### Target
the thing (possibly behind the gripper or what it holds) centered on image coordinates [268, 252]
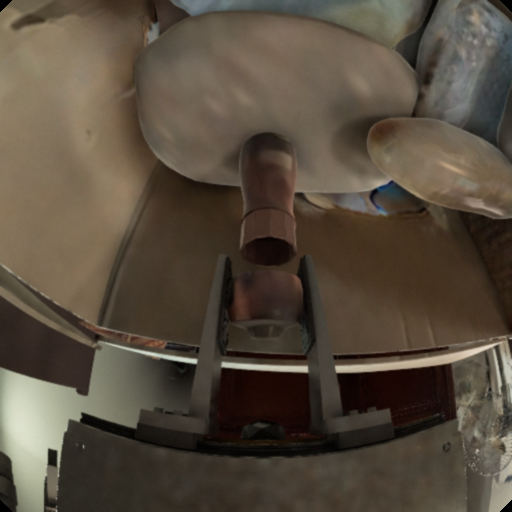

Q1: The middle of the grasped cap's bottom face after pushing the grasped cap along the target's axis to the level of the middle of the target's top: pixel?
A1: (265, 251)

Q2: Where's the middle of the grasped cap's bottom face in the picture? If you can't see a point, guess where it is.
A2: (265, 283)

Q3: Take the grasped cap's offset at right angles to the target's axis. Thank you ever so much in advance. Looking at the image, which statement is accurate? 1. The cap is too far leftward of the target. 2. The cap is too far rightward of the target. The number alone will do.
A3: 1

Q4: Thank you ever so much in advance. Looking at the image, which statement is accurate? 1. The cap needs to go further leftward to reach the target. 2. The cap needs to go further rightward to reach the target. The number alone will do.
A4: 2

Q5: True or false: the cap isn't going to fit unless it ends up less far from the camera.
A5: False

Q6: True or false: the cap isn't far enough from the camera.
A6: True

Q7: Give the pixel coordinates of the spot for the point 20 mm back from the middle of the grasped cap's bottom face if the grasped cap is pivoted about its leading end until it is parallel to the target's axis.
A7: (265, 317)

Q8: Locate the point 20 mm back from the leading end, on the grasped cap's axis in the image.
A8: (265, 318)

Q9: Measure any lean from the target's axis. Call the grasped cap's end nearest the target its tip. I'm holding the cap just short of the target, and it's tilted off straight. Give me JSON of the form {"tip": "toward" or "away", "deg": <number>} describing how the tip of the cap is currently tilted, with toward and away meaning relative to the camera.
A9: {"tip": "toward", "deg": 7.7}

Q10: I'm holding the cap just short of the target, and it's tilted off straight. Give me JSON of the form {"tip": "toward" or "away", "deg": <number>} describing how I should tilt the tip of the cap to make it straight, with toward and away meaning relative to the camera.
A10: {"tip": "away", "deg": 7.7}

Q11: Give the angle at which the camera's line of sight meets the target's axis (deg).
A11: 56.1°

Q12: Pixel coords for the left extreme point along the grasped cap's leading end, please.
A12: (230, 282)
